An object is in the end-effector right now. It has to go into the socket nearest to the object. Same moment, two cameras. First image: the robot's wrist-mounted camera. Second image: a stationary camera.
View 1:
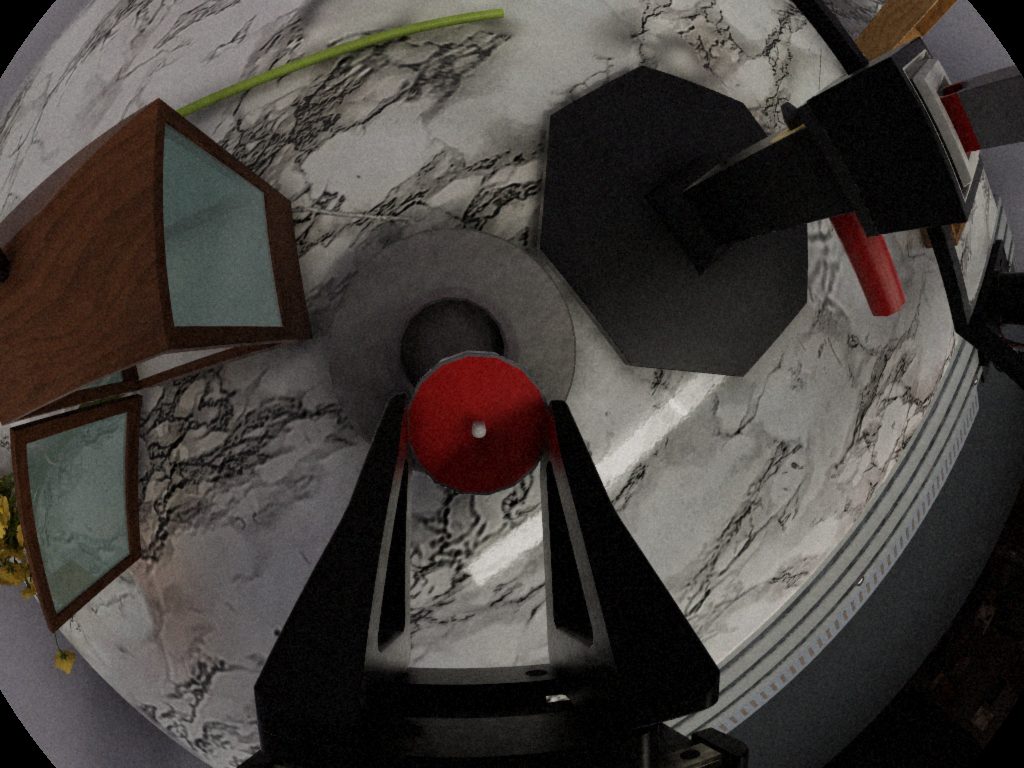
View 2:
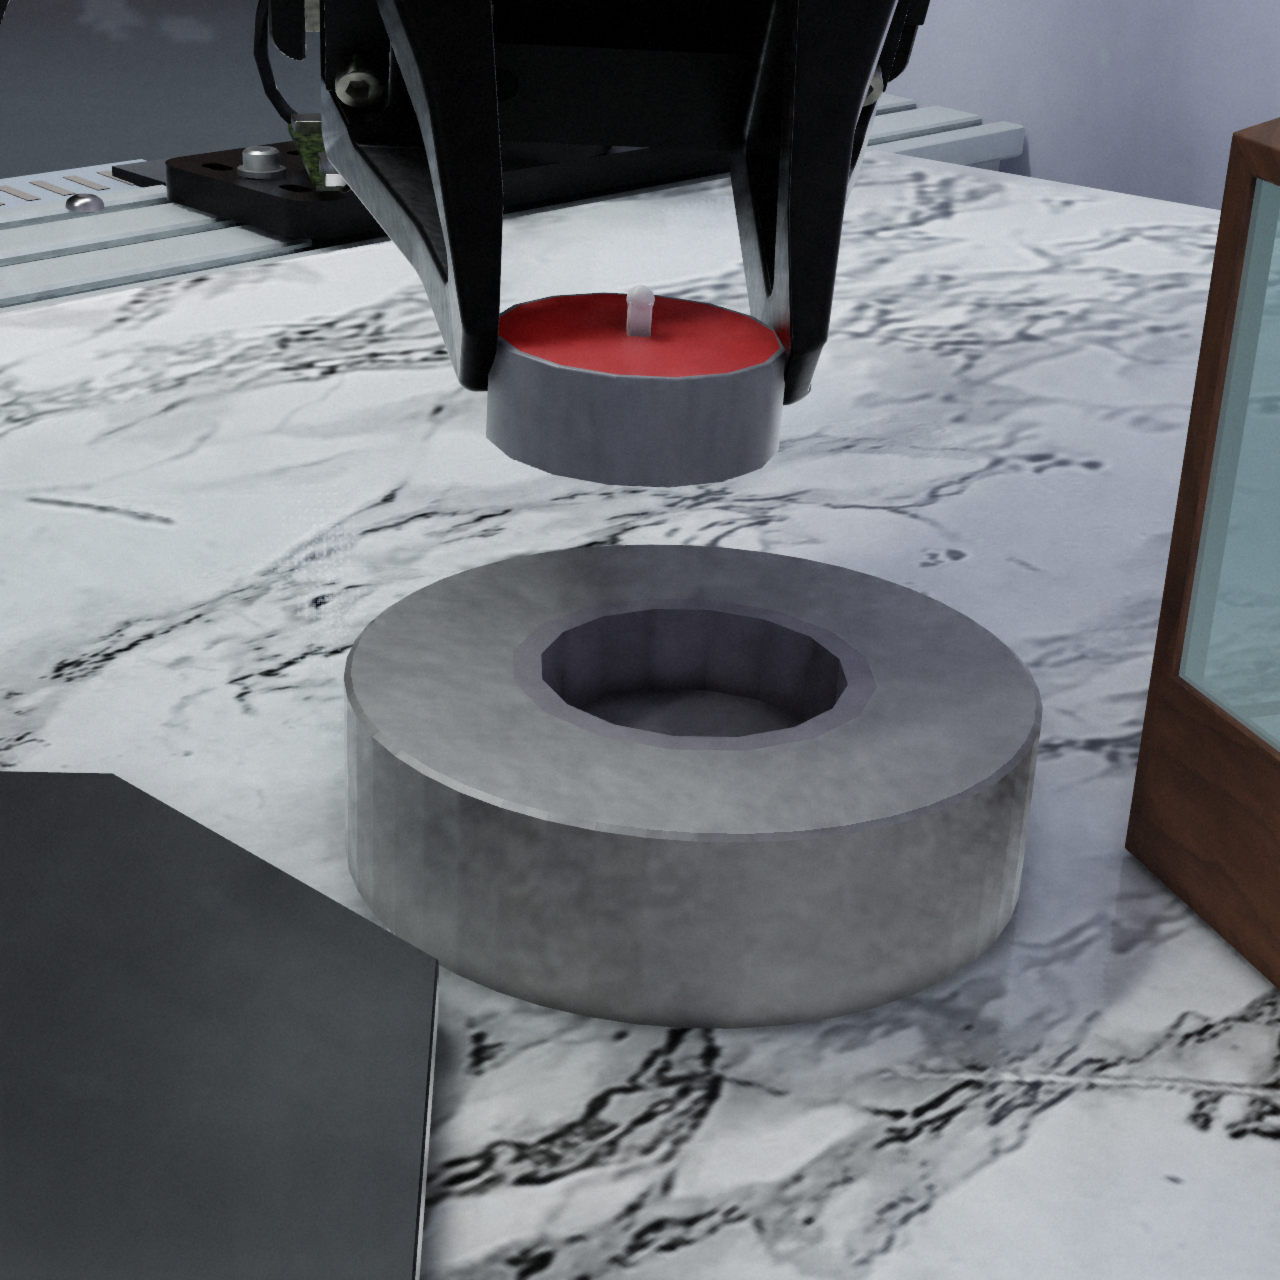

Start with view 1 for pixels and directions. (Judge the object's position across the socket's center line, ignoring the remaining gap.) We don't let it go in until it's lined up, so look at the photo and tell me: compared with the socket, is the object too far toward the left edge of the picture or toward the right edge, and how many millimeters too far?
Toward the right edge, 7.1 mm

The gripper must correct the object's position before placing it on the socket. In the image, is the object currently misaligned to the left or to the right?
To the right

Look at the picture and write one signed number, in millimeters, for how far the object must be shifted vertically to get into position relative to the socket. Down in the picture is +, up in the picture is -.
-16.9 mm

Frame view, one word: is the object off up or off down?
down
